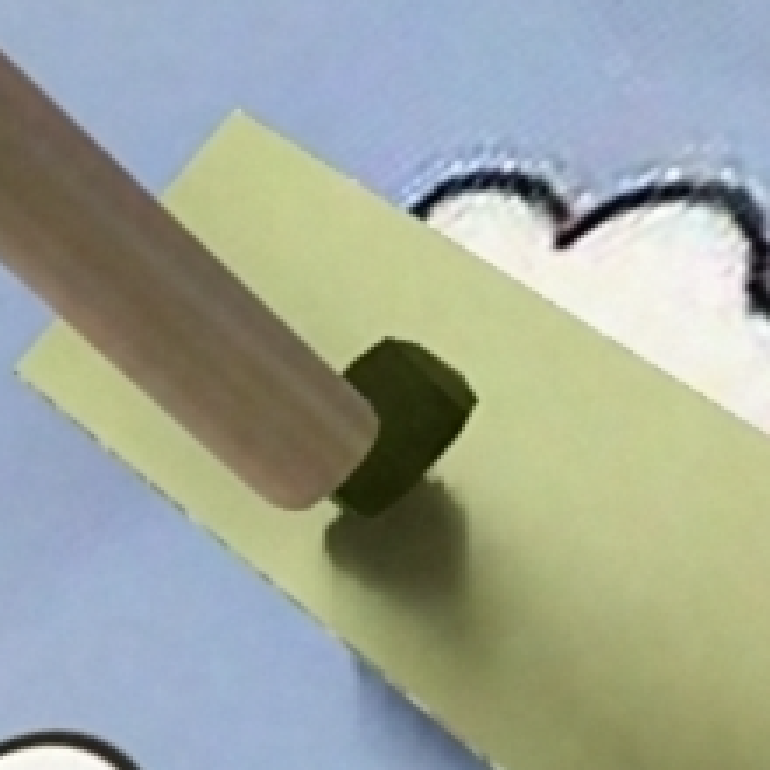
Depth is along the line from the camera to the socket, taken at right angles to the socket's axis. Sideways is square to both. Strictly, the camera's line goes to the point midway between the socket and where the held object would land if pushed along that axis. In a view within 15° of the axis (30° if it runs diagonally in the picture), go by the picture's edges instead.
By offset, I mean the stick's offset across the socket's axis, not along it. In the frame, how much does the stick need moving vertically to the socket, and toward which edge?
3 mm, toward the top edge

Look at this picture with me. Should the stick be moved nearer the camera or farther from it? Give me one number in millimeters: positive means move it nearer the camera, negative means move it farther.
-4 mm

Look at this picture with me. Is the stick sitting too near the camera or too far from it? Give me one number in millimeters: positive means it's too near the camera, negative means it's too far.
+4 mm

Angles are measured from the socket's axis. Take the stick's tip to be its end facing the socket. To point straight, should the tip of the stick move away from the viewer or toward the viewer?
away
